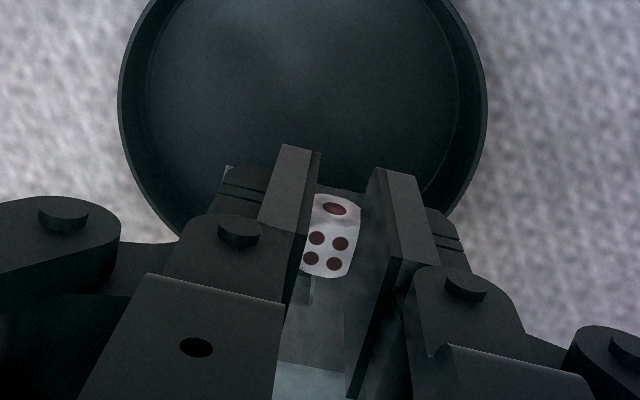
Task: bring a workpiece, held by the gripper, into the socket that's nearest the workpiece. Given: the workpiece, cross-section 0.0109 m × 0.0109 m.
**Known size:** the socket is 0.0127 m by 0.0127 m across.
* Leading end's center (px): [319, 260]
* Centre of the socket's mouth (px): [280, 272]
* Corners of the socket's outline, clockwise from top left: [251, 241], [318, 255], [312, 306], [240, 292]
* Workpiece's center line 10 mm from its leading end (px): [333, 213]
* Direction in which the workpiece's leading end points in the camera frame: [-0.24, 0.86, 0.45]
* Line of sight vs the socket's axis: 43.1°
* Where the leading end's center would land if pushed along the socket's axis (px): [315, 273]
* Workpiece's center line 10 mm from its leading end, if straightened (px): [330, 221]

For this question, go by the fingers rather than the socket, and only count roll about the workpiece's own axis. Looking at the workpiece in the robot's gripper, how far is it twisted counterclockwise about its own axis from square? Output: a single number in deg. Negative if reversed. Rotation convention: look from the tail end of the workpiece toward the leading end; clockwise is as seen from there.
0.8

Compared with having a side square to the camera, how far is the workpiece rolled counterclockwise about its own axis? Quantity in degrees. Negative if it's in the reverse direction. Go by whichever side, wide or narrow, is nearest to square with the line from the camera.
6.1

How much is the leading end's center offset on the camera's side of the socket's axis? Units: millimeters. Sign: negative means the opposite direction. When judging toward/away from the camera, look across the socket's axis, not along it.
-2.0

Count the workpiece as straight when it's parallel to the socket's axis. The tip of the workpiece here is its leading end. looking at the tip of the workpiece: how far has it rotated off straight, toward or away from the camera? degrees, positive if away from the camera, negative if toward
-14.1°

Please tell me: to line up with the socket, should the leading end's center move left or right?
Left

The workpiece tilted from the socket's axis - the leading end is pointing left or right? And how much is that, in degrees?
0.5° left
